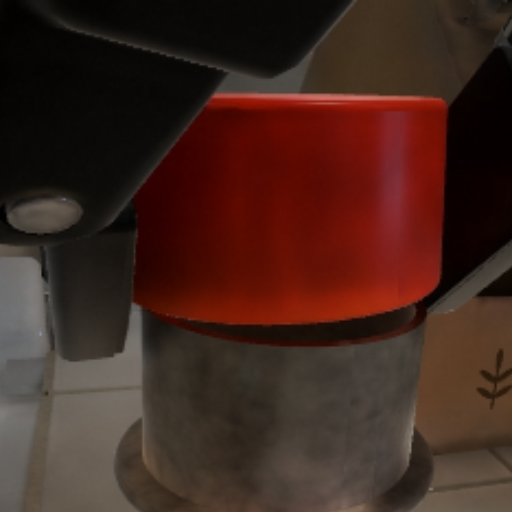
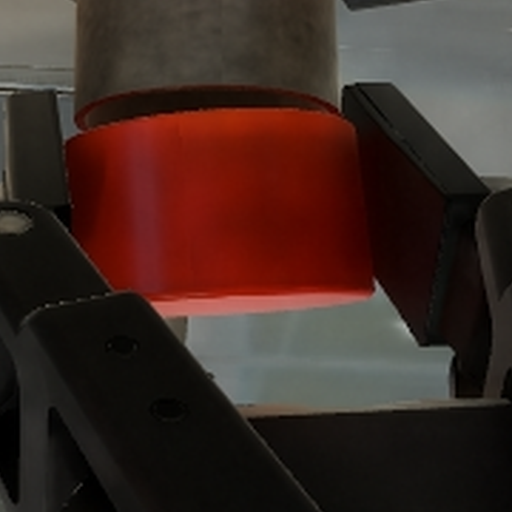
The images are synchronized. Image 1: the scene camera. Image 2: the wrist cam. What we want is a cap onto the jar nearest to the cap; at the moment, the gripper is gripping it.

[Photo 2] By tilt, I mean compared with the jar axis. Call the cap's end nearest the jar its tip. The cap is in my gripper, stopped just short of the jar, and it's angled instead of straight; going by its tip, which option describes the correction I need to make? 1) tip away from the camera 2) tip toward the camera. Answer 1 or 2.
1
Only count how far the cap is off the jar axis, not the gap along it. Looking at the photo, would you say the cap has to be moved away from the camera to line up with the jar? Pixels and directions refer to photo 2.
No
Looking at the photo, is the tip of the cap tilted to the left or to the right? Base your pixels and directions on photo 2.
To the left.
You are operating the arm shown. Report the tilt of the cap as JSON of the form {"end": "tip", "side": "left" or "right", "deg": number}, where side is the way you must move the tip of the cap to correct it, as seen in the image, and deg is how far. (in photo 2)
{"end": "tip", "side": "right", "deg": 4}
